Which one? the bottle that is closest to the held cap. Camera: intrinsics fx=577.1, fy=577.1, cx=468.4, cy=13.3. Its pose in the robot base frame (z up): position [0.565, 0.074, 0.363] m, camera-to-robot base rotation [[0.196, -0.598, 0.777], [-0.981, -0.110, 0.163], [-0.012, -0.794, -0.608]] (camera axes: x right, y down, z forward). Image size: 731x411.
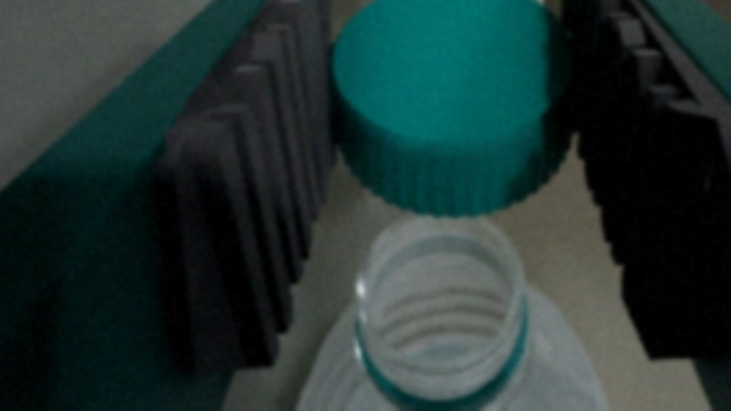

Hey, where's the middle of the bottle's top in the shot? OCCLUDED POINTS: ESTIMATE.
(439, 278)

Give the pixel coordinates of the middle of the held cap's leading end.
(455, 113)

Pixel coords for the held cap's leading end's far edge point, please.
(448, 36)

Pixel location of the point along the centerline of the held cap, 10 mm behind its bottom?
(453, 59)

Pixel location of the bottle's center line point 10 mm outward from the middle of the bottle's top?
(436, 244)

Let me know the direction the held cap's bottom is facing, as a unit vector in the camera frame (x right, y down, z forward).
[0.00, 0.78, 0.62]

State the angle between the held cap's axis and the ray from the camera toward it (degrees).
42°

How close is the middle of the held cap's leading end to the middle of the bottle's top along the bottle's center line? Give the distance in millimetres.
33 mm

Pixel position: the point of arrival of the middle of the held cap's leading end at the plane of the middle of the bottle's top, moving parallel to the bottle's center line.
(460, 247)

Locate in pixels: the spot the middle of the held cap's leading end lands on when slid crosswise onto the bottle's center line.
(428, 144)

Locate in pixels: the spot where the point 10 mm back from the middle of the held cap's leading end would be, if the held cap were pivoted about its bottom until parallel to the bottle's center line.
(453, 58)

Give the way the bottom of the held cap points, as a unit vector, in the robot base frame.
[0.01, 0.01, -1.00]

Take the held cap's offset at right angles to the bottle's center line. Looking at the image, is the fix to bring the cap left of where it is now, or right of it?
The fix is to bring it left.

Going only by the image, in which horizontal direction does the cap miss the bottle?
Rightward

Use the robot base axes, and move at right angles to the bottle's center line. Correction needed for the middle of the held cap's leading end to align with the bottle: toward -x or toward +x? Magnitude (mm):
-x, 6 mm

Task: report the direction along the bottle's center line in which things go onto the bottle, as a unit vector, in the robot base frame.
[0.00, 0.00, -1.00]

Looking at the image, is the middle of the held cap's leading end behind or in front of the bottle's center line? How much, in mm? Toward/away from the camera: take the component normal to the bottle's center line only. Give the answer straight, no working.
behind, 5 mm

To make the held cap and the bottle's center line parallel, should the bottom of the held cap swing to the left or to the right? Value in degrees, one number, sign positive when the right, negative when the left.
0
